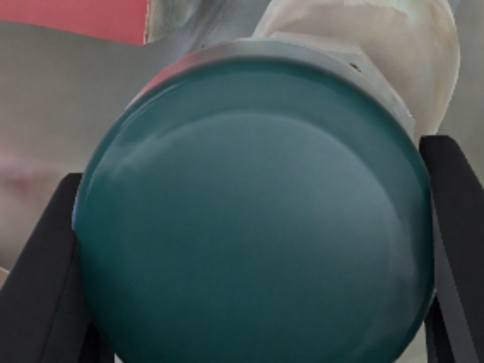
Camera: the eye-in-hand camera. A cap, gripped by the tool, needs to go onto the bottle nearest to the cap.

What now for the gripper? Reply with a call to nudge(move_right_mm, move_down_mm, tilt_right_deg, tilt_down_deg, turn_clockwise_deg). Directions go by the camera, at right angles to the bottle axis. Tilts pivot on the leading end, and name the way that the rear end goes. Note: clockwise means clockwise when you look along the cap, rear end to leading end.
nudge(5.2, 0.3, -1, 0, 0)
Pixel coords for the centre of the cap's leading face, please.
(259, 193)
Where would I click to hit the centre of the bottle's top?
(305, 152)
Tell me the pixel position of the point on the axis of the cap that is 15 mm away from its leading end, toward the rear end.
(256, 227)
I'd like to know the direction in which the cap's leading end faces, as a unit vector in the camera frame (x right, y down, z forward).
[0.06, -0.13, 0.99]
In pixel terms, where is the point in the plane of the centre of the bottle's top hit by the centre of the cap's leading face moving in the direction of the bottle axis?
(266, 150)
